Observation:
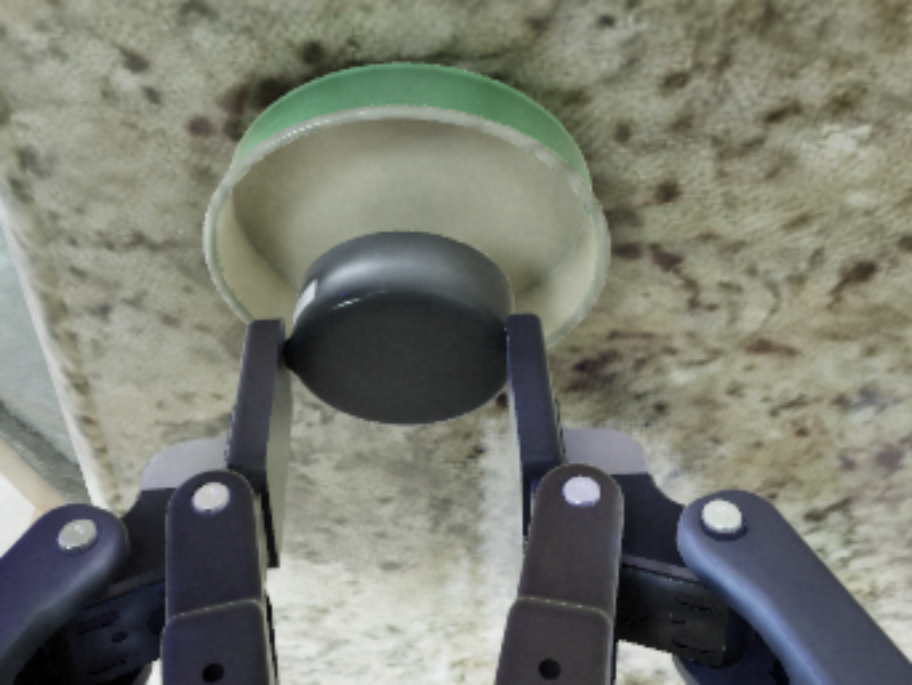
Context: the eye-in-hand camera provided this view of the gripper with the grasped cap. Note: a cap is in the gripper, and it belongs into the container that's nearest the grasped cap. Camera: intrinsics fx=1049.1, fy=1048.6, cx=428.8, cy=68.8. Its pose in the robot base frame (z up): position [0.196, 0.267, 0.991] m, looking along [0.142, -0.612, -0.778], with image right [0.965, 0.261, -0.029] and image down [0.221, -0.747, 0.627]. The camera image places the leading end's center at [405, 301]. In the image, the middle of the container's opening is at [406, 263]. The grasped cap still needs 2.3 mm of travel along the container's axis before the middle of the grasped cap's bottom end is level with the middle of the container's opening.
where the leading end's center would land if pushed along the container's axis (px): [406, 292]

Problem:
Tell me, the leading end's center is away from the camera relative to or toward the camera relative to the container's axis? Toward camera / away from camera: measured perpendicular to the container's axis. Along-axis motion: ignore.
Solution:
away

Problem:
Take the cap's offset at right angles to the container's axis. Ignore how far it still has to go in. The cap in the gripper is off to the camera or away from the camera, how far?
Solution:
Away from the camera, 8.1 mm.

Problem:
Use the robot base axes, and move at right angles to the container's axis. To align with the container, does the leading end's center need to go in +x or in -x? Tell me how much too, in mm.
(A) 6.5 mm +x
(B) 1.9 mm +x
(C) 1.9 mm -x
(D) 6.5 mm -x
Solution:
C
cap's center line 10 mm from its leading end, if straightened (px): [402, 346]

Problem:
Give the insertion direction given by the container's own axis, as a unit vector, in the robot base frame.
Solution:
[0.00, 0.00, -1.00]
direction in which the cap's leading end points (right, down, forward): [0.01, -0.63, 0.78]
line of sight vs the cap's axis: 51.6°

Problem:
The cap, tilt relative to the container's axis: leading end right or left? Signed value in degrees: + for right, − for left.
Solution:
-1.0
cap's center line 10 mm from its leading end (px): [403, 346]

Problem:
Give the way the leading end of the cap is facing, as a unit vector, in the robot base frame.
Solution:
[-0.02, 0.00, -1.00]
